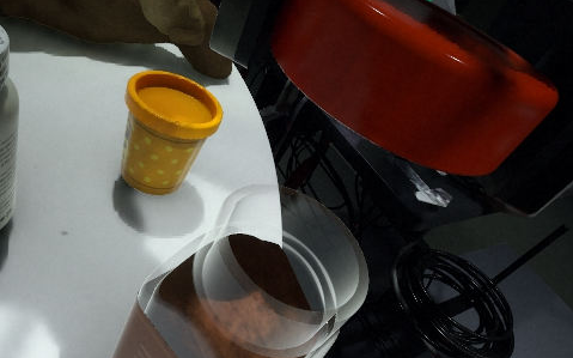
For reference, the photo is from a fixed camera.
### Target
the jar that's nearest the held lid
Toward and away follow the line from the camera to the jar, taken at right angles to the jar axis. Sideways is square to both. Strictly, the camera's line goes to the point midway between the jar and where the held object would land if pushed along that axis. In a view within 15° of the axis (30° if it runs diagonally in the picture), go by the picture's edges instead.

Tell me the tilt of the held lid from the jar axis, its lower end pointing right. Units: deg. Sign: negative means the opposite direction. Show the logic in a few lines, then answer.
Lower end at [385, 91]
10 mm back along its center line: [418, 39]
If it were straight, that would be at [420, 40]
The difference has a component of 2.5 px left
At about 6.14 px/mm, that's 2.5 / 6.14 = 0.4 mm
Its top leans asin(0.4 / 10) = 2° that way, so its lower end points right
Final answer: 2
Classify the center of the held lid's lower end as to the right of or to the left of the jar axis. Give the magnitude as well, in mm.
left, 3.2 mm
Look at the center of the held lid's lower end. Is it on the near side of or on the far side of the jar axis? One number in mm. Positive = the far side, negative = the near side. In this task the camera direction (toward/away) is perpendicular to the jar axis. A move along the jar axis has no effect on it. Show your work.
Lower end at [385, 91], jar at [296, 242]
Gap along the axis ≈ 38.2 mm
Pushed straight on, it lands at [290, 227]
Its miss has a component of 8.5 px to the far side
Scale that way ≈ 2.85 px/mm
Offset = 8.5 / 2.85 = 3.0 mm
Final answer: 3.0
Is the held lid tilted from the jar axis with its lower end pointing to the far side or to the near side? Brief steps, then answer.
If it were straight, the held lid would be seen about 75° from end-on
It's seen about 73° from end-on
Its top leans 75 - 73 = 2° to the near side, so its lower end points to the far side
Final answer: far side
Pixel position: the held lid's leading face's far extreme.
[404, 67]
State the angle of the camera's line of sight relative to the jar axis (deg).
49°
